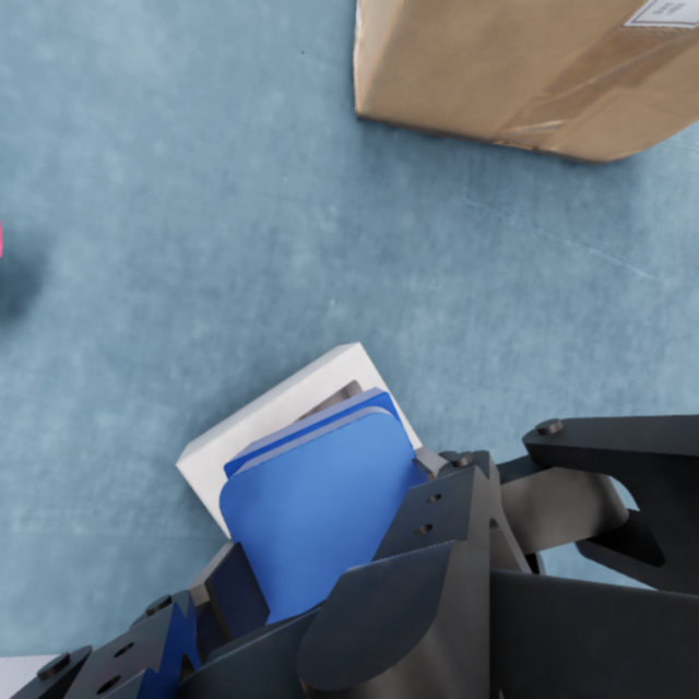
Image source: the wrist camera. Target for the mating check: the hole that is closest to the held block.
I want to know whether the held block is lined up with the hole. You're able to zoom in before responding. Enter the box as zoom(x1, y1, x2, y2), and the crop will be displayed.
zoom(120, 310, 490, 680)
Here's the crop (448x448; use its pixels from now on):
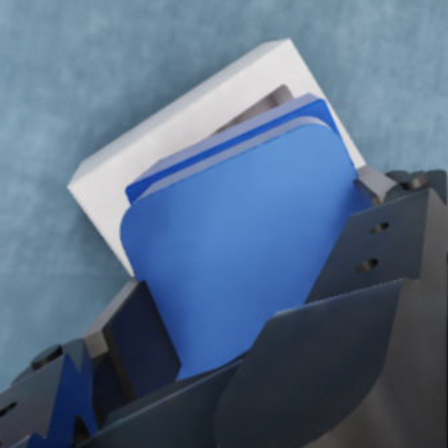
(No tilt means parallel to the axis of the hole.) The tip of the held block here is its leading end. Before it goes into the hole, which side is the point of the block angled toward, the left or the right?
It's angled toward the right.
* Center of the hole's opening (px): [262, 194]
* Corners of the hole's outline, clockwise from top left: [146, 179], [284, 82], [362, 208], [238, 313]
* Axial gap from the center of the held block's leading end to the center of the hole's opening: 14 mm
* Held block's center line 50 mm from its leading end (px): [269, 262]
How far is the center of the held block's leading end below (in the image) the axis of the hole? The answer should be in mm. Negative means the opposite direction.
0
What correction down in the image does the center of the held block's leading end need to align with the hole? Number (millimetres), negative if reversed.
0
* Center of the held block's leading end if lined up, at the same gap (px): [272, 205]
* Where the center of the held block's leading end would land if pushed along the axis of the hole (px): [258, 194]
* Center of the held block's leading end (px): [268, 205]
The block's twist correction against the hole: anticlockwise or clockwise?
The twist correction is anticlockwise.
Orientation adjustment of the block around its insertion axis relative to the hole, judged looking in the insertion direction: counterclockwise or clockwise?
counterclockwise
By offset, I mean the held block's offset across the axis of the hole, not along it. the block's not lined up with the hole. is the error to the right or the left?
to the left
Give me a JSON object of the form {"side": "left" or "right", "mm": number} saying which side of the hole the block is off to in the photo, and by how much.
{"side": "left", "mm": 2}
